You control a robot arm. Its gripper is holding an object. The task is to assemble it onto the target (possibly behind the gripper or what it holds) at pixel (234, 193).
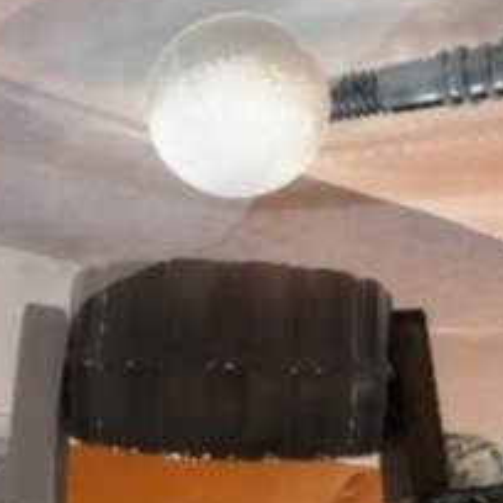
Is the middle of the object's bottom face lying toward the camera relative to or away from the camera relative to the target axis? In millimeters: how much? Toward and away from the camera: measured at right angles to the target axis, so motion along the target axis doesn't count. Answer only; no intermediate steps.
away, 6.1 mm
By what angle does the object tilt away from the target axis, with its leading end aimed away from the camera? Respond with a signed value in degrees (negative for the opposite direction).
+5.4
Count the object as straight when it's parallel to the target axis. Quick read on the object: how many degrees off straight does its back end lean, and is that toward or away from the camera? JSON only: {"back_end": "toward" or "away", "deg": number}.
{"back_end": "toward", "deg": 5.4}
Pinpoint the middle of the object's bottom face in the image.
(231, 290)
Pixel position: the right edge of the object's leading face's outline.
(388, 294)
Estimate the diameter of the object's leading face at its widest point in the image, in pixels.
318 px
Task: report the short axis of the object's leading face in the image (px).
57 px
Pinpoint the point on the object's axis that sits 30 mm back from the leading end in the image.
(226, 444)
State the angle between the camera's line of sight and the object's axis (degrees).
80.0°
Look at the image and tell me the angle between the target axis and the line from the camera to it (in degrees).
77.4°
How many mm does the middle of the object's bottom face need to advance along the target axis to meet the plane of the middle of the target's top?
18.1 mm
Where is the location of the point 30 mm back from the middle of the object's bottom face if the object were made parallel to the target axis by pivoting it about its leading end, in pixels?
(228, 443)
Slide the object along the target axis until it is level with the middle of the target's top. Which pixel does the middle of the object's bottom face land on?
(234, 200)
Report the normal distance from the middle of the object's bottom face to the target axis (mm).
6.1 mm
